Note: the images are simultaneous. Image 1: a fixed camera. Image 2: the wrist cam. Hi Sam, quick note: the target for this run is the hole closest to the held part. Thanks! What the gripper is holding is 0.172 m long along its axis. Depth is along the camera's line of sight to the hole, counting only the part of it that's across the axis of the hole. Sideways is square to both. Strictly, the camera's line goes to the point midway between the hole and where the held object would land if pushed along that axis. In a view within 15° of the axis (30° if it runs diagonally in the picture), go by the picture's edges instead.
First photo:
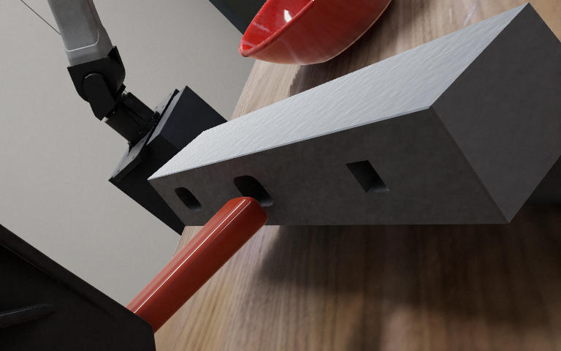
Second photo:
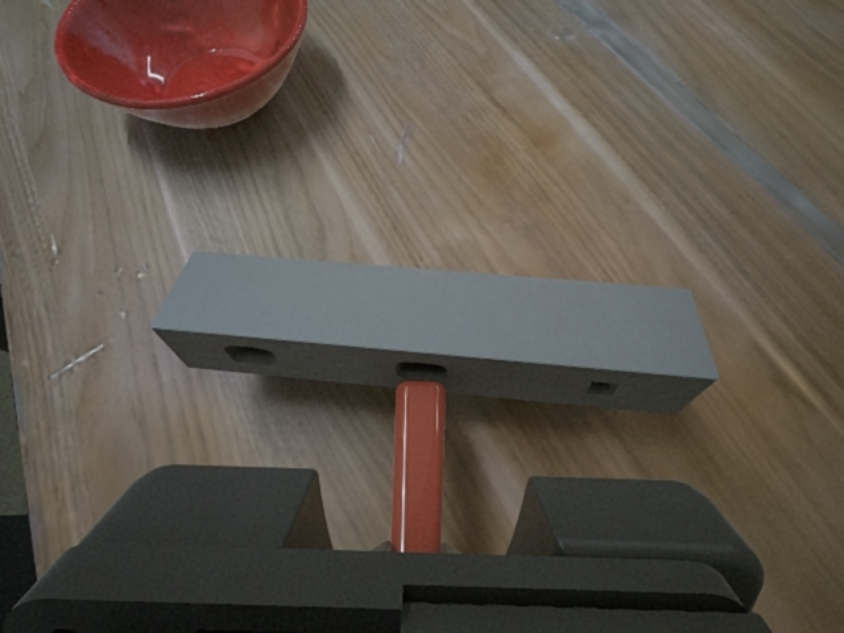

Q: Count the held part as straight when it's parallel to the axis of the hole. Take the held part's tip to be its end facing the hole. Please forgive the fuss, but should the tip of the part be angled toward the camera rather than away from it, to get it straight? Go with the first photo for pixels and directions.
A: Yes

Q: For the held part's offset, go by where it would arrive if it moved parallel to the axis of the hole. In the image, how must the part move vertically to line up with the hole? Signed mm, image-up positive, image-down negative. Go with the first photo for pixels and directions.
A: +4.0 mm

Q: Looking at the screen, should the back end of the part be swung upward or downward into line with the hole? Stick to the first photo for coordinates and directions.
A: upward
